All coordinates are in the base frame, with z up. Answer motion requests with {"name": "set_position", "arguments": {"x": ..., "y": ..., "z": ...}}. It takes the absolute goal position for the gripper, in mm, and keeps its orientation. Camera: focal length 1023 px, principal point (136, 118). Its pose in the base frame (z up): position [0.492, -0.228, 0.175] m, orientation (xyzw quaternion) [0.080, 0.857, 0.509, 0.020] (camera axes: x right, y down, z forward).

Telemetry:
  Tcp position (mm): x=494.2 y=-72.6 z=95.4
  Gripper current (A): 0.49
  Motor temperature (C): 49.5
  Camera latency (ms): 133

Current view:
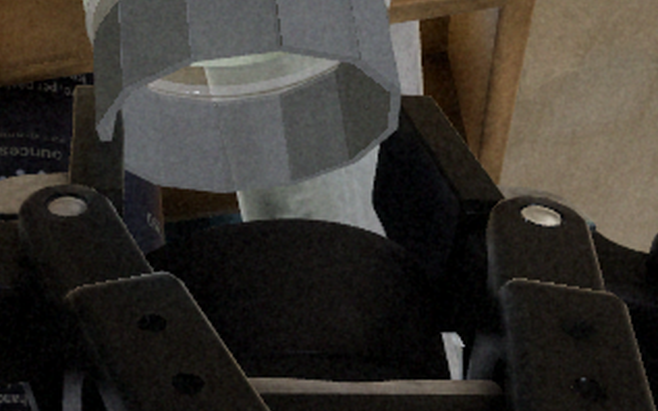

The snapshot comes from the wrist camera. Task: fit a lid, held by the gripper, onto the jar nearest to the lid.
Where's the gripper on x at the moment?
494.2
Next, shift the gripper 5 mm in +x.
{"name": "set_position", "arguments": {"x": 499.2, "y": -72.6, "z": 95.4}}
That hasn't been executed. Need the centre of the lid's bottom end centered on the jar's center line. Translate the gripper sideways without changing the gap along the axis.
{"name": "set_position", "arguments": {"x": 493.1, "y": -92.9, "z": 95.4}}
